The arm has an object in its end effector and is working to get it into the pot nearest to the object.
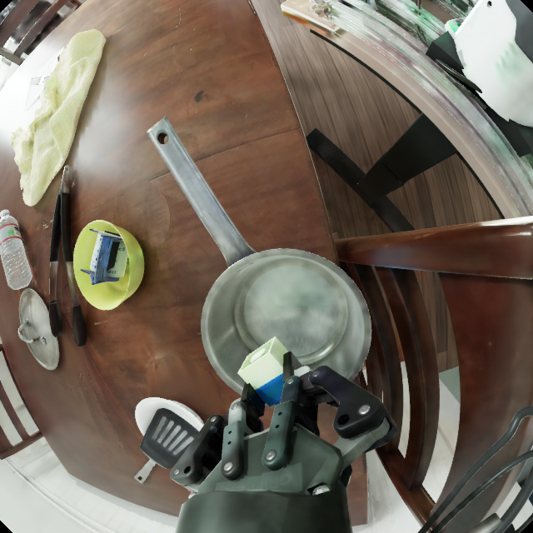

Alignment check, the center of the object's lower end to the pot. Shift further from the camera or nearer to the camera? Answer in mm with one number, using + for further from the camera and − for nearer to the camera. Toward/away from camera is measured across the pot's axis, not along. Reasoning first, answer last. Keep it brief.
Leading end at (275, 362), pot at (283, 338)
Gap along the axis ≈ 9.7 mm
Pushed straight in, it lands at (276, 357)
Its miss has a component of 20.7 px further from the camera
Scale that way ≈ 1.02 px/mm
Offset = 20.7 / 1.02 = 20.3 mm
=> -20.3

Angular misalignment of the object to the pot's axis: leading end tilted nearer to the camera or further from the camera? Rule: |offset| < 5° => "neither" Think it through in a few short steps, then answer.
If it were straight, the object would be seen about 28° from end-on
It's seen about 28° from end-on
Its rear end leans 28 - 28 = 0°
=> neither

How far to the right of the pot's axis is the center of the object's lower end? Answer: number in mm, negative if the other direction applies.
-0.1

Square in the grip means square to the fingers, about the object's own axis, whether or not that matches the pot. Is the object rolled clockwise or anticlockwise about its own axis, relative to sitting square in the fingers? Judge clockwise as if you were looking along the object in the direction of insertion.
Anticlockwise

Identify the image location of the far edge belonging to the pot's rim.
(262, 402)

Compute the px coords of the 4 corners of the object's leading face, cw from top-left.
(247, 355), (275, 336), (303, 368), (274, 386)

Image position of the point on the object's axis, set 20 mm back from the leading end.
(271, 373)

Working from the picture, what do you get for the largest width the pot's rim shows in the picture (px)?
164

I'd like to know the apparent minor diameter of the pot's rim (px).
152

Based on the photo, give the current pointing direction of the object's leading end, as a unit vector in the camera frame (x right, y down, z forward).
[0.16, -0.10, 0.98]

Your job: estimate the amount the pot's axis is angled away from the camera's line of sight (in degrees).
23

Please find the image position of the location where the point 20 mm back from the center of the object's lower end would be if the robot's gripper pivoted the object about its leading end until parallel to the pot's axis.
(271, 373)

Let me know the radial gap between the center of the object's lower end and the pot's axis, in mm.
20.3
